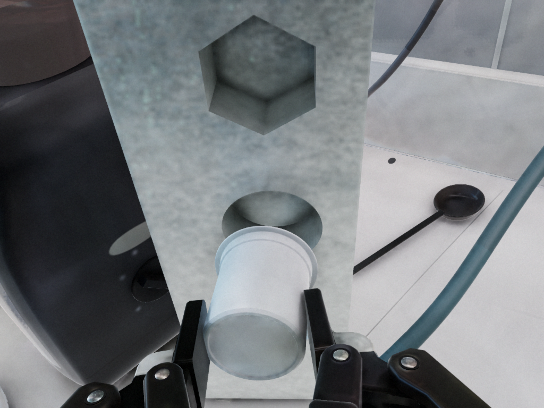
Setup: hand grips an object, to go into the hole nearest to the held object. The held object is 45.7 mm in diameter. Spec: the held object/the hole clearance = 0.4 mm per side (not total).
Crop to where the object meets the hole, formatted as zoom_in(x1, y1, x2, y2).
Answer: zoom_in(70, 88, 390, 408)
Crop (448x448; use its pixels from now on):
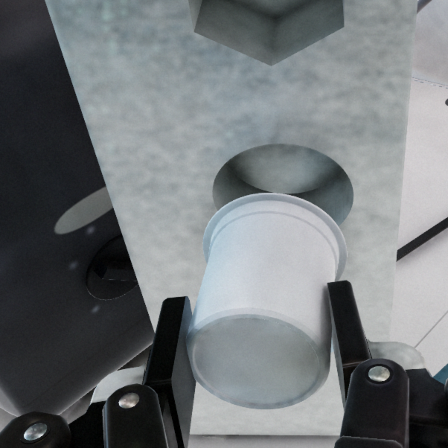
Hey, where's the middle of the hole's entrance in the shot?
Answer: [282, 197]
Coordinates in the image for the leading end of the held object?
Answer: [274, 249]
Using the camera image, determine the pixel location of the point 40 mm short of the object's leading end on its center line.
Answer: [258, 346]
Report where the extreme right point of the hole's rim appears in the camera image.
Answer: [353, 201]
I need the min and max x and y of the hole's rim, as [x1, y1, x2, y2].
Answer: [212, 143, 353, 244]
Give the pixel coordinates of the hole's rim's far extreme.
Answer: [279, 244]
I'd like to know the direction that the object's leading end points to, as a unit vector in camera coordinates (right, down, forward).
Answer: [0.10, -0.53, 0.84]
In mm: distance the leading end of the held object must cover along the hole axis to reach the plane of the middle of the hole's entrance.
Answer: 17.2 mm
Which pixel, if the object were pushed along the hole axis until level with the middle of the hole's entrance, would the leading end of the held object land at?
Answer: [277, 210]
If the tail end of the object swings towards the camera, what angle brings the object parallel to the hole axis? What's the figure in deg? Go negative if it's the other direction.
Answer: -9
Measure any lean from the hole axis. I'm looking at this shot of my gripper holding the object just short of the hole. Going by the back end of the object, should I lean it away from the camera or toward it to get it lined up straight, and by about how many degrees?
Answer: Away from the camera, 9°
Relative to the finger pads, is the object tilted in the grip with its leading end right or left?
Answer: Right
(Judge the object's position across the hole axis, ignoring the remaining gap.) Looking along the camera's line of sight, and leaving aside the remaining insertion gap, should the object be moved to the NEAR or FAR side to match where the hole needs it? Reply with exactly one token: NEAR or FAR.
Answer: NEAR
